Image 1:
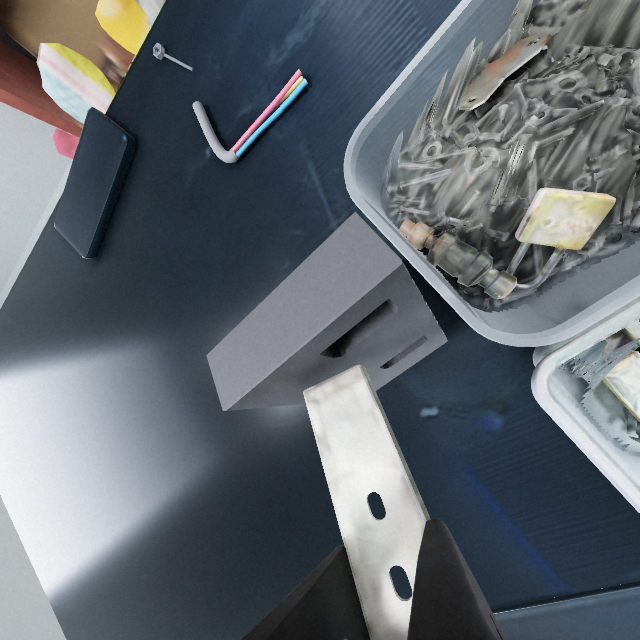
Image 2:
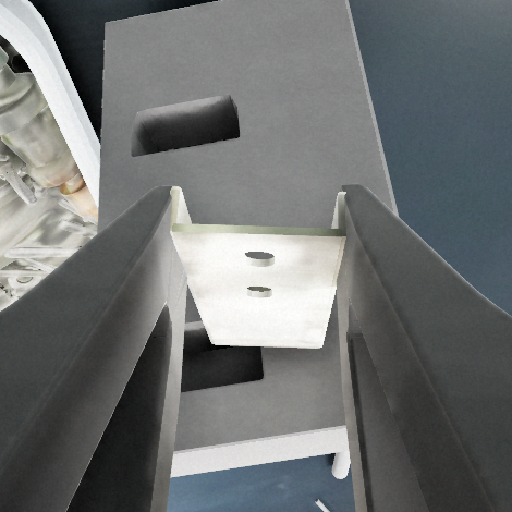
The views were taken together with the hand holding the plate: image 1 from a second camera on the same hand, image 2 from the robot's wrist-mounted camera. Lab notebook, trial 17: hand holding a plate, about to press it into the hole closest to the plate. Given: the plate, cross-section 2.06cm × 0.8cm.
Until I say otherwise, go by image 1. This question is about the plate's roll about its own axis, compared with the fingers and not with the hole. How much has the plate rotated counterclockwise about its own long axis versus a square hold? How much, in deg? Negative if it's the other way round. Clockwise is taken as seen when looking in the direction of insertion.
-3
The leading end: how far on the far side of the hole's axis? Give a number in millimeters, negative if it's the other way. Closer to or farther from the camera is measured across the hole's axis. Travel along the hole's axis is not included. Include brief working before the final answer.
Image 1: leading end at (335, 379), hole at (361, 332)
Image 2: leading end at (267, 326), hole at (194, 355)
Let g be the gap along the axis, d the offset away from image 1's camera, and s the offset to the right in image 1
s ≈ -14.9 mm
In image 1 it looks 7.8 mm out along the axis: 0.93 g + 0.36 d + 0.04 s = 7.8
In image 2 it looks 13.6 mm across the axis (right is positive): 0.78 d - 0.62 s = 13.6
Solving: g = 6.9 mm, d = 5.6 mm
So: 5.6
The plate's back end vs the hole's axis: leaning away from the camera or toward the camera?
toward
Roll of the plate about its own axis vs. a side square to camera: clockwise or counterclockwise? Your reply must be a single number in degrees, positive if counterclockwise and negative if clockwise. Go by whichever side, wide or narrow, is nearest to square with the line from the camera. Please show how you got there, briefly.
Across its leading end, its midline runs from (307, 392) to (363, 366)
Square to the camera, that would run from (304, 390) to (365, 368)
So it's rolled about 17° counterclockwise
So: 17
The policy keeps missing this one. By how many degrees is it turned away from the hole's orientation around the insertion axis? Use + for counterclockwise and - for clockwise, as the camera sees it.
-9°
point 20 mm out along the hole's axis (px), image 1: (400, 388)
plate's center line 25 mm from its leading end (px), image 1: (365, 466)
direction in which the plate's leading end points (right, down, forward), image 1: [-0.29, -0.80, 0.53]
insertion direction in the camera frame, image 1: [-0.46, -0.75, 0.48]
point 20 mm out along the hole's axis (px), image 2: (164, 318)
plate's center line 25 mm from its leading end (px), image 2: (264, 284)
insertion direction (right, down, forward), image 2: [0.14, 0.51, 0.85]
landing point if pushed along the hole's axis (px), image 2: (273, 338)
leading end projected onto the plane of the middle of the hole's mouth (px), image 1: (325, 361)
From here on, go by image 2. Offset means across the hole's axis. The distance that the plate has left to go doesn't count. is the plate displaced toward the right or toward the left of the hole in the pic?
toward the right
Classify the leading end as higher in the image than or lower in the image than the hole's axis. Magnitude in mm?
2.7 mm higher
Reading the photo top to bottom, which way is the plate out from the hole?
Toward the top
